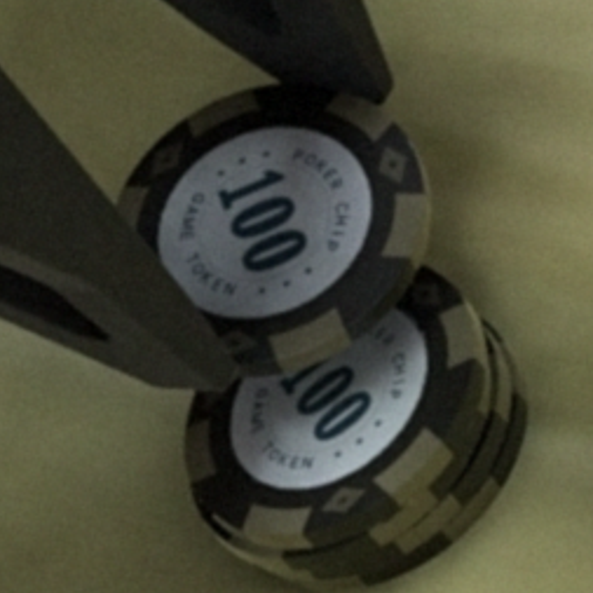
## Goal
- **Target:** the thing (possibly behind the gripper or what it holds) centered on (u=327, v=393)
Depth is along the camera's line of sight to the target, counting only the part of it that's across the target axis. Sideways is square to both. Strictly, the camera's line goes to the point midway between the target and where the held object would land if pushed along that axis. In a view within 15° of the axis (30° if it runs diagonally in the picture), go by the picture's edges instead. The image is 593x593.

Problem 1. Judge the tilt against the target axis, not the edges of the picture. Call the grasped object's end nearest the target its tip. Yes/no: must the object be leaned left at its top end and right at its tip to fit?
yes

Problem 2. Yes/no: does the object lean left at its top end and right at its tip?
no

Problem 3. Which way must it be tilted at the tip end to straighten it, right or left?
right

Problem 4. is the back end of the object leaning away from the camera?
no

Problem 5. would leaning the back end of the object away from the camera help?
yes

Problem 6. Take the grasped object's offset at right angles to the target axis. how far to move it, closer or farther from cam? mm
closer, 15.1 mm

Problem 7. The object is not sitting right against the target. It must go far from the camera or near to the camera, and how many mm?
Near to the camera, by 15.1 mm.

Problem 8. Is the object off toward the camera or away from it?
away
